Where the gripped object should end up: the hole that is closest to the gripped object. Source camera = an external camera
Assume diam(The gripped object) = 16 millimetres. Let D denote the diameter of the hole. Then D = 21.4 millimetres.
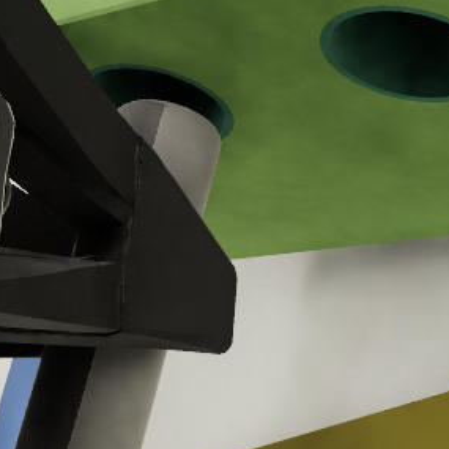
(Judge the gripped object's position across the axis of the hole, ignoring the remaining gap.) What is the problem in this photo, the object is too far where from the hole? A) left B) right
B
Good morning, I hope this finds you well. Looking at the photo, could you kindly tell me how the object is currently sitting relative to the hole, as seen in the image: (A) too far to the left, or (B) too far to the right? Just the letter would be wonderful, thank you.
B
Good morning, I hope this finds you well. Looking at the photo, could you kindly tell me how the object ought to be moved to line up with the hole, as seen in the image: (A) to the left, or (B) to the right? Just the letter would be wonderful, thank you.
A
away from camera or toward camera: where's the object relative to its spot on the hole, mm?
toward camera, 7.5 mm
